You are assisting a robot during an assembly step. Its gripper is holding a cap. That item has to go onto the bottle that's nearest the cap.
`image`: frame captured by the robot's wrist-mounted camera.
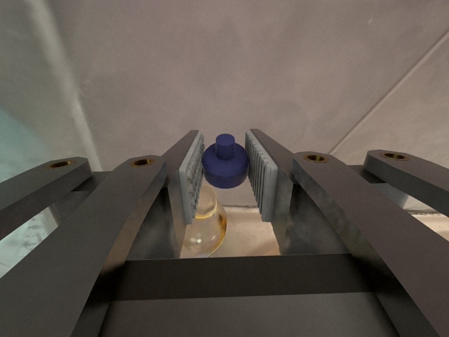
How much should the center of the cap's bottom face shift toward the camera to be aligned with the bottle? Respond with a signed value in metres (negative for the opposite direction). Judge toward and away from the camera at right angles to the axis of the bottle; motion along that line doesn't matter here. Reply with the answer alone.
0.005
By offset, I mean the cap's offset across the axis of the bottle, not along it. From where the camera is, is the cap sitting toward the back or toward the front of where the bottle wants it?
back
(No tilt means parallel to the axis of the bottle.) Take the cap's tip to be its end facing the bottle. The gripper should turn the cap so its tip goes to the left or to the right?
So the tip goes to the left.
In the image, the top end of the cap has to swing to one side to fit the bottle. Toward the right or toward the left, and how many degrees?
Toward the right, 14.8°
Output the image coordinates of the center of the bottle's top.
(202, 195)
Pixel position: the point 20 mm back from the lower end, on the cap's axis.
(225, 142)
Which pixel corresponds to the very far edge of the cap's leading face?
(230, 155)
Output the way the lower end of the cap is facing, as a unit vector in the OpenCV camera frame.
[0.01, 0.66, 0.75]
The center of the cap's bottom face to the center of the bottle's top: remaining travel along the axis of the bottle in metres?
0.023 m
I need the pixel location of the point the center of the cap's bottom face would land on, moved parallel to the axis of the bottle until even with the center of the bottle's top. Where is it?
(216, 192)
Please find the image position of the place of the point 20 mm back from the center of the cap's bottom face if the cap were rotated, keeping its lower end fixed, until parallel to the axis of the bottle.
(236, 143)
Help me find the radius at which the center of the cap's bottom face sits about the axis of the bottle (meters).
0.009 m
